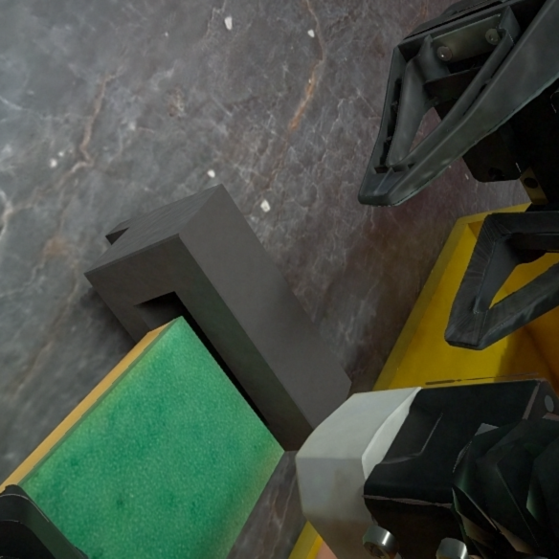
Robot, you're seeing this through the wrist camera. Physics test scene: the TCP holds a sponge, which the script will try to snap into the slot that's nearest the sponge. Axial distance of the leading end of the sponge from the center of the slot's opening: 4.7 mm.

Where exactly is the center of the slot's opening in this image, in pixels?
[202, 365]
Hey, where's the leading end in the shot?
[216, 389]
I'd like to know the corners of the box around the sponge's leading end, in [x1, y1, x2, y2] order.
[148, 315, 285, 457]
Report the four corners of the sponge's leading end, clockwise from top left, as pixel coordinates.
[148, 330], [182, 315], [285, 451], [246, 457]
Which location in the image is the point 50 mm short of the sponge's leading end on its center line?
[145, 487]
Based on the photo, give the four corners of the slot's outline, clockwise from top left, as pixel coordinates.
[132, 305], [174, 290], [271, 425], [226, 430]
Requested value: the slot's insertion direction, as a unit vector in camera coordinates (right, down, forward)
[0.43, -0.55, 0.72]
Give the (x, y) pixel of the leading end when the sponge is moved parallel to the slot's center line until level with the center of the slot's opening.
[221, 381]
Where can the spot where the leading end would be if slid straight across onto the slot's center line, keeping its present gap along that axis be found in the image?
[197, 373]
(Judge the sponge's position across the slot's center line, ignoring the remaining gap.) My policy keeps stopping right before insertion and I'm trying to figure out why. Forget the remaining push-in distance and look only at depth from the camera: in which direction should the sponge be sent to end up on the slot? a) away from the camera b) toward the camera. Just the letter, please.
b
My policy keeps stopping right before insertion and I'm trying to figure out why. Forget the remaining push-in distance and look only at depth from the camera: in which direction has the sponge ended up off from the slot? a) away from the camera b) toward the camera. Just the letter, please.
a
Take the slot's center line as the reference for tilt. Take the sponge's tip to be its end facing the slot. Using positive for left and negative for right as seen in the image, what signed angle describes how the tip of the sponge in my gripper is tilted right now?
-5°
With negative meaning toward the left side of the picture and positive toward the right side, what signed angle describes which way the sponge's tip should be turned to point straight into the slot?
-5°
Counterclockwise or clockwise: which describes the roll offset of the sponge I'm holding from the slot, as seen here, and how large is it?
Counterclockwise, 7°.
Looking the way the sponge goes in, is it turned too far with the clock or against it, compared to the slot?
Against it
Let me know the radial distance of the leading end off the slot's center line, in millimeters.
10.0 mm
